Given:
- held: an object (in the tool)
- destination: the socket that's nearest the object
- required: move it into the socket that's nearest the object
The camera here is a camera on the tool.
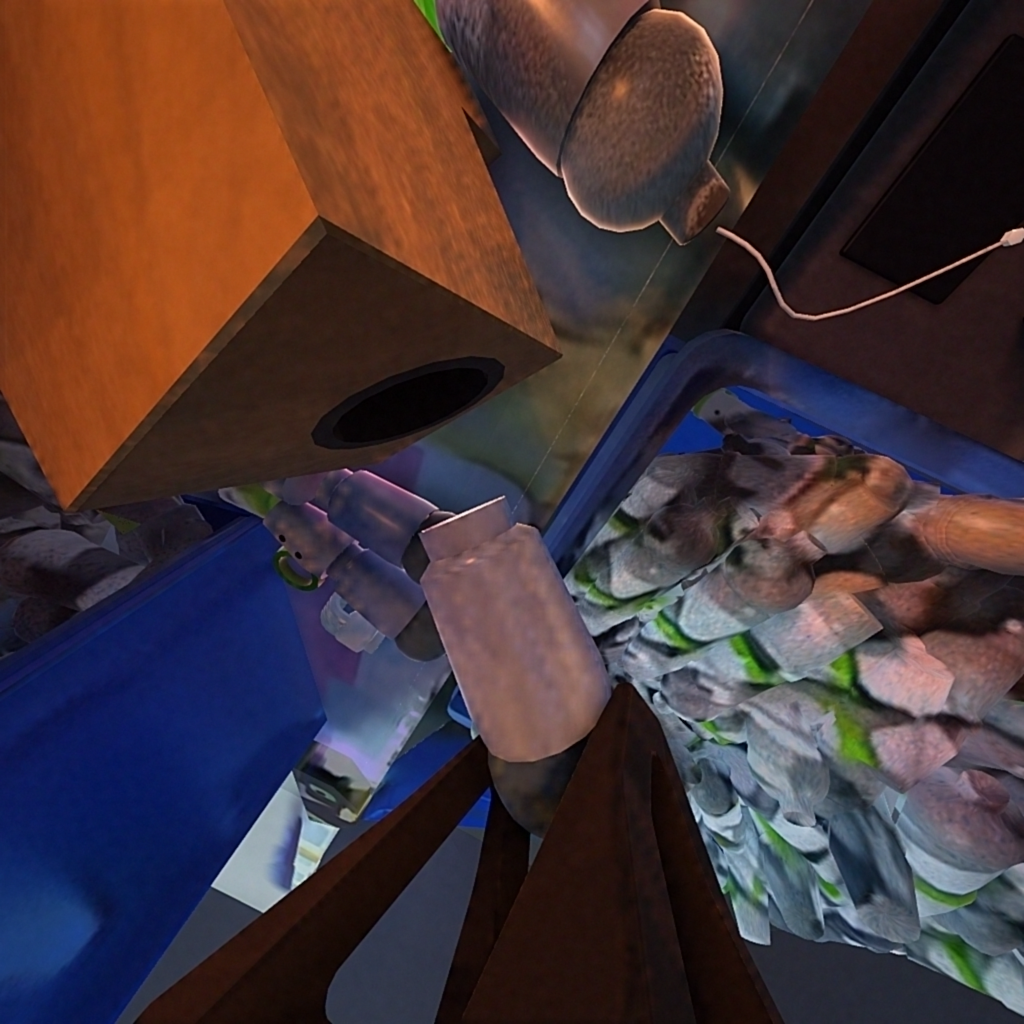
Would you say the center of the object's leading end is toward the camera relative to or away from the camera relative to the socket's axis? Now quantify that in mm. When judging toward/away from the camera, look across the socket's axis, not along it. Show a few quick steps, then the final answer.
Leading end at (462, 514), socket at (414, 409)
Gap along the axis ≈ 24.8 mm
Pushed straight in, it lands at (419, 416)
Its miss has a component of 8.3 px away from the camera
Scale that way ≈ 1.27 px/mm
Offset = 8.3 / 1.27 = 6.5 mm
Answer: 6.5 mm away

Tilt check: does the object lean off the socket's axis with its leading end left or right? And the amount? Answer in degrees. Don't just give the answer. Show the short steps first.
Leading end at (462, 514)
50 mm back along its center line: (544, 701)
If it were straight, that would be at (545, 701)
The difference has a component of 0.9 px left
At about 4.12 px/mm, that's 0.9 / 4.12 = 0.2 mm
Its back end leans asin(0.2 / 50) = 0° that way
Answer: 0 deg

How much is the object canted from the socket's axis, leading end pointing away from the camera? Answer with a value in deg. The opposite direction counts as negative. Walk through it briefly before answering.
If it were straight, the object would be seen about 91° from end-on
It's seen about 91° from end-on
Its back end leans 91 - 91 = 0°
Answer: 0
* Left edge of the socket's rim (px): (336, 439)
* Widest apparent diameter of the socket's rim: 165 px
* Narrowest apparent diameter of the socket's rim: 50 px
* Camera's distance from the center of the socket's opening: 8.4 cm
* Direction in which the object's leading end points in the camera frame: [-0.39, -0.92, -0.07]
